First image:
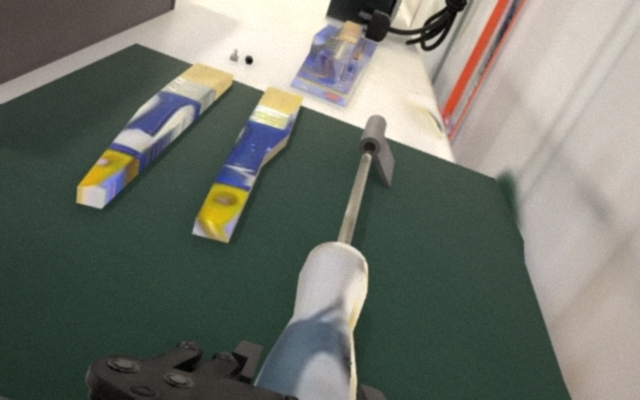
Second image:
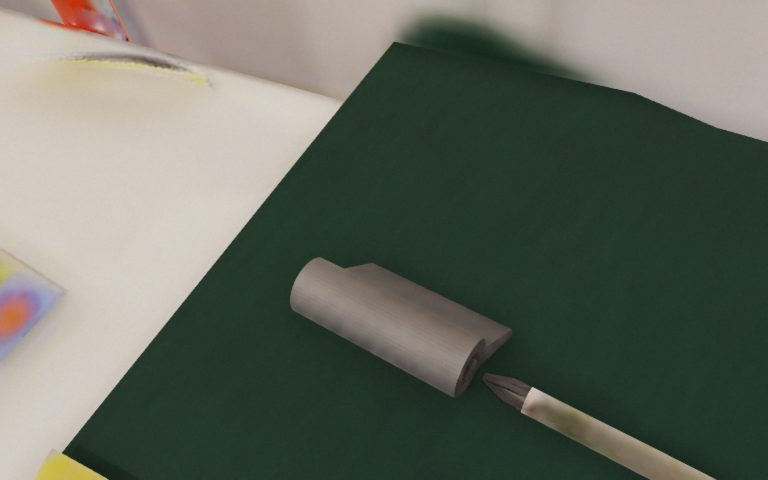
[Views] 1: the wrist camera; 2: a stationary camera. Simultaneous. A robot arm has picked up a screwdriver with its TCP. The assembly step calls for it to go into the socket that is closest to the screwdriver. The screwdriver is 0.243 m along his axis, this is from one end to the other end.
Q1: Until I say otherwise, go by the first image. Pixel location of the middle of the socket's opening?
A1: [369, 147]
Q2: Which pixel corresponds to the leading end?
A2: [368, 151]
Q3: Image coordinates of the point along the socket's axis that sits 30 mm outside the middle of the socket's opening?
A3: [363, 166]
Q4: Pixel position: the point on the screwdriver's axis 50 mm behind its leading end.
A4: [359, 189]
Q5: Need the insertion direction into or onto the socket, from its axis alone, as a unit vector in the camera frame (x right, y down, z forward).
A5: [0.20, -0.48, 0.86]
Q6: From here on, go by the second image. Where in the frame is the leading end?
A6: [483, 377]
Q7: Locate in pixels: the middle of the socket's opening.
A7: [470, 368]
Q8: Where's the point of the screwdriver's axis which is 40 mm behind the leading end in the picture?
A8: [672, 471]
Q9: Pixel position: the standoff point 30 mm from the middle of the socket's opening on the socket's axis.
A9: [606, 438]
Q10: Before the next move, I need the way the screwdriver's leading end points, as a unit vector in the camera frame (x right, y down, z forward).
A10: [-0.85, -0.38, 0.37]
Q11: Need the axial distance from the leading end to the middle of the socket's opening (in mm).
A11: 3 mm
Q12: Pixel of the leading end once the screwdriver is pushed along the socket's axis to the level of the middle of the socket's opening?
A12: [470, 370]
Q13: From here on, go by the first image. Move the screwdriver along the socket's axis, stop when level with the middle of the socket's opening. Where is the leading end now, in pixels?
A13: [369, 149]
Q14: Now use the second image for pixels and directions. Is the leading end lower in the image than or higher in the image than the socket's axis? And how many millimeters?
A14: 0 mm
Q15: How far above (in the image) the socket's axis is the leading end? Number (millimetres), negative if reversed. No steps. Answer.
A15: 0
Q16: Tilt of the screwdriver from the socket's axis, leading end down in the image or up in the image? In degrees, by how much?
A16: down, 1°
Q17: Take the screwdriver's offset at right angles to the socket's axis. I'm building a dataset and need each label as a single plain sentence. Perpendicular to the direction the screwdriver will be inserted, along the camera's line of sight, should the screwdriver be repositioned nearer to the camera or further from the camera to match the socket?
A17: It should be repositioned nearer to the camera.
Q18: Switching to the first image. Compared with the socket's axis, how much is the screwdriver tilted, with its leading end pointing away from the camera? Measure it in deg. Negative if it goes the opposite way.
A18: -1
